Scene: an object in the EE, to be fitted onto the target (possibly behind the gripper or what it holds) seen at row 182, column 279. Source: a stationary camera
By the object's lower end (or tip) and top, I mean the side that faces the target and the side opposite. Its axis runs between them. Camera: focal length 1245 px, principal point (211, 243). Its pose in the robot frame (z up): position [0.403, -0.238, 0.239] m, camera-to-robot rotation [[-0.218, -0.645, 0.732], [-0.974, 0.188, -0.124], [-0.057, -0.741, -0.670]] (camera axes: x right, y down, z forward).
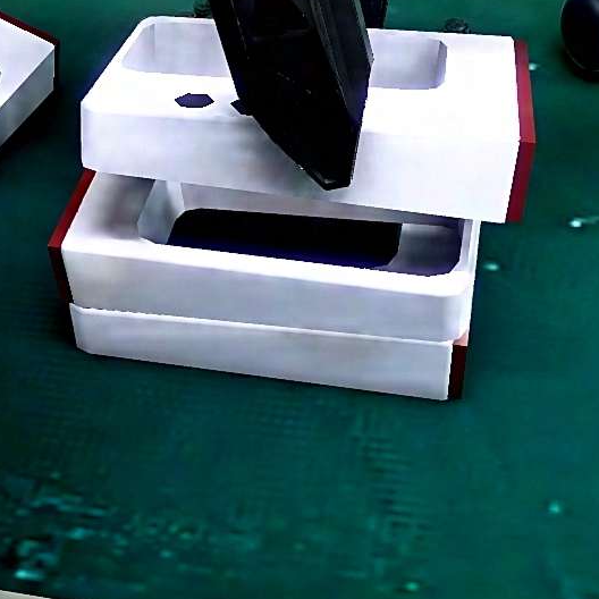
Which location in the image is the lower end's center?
(309, 137)
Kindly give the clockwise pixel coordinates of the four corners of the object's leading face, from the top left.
(142, 67), (513, 110), (520, 225), (74, 168)
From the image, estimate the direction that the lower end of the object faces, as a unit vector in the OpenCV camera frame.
[-0.05, 0.87, 0.49]
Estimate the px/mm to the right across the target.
3.9
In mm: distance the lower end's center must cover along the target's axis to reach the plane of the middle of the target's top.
12.5 mm
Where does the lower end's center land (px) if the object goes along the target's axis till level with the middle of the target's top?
(309, 176)
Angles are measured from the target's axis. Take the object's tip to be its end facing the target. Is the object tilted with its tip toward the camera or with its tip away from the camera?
It's tilted 13° with its tip toward the camera.
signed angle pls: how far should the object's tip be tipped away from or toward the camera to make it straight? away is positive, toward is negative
+13°
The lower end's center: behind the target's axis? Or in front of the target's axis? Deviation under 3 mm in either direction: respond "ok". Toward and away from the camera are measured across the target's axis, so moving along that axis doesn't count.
ok
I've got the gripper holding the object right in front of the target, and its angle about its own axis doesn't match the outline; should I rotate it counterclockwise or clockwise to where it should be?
Rotate it 3° clockwise.
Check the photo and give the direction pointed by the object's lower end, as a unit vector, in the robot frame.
[-0.19, 0.15, -0.97]
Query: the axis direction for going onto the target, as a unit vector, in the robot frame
[0.00, 0.00, -1.00]
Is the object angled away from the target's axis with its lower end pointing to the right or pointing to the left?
left
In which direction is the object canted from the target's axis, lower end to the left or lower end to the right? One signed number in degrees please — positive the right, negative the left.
-5
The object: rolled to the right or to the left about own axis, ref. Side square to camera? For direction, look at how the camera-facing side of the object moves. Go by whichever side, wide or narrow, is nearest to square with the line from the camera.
left
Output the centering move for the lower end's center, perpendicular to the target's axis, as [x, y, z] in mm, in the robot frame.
[0.0, 8.1, 0.0]
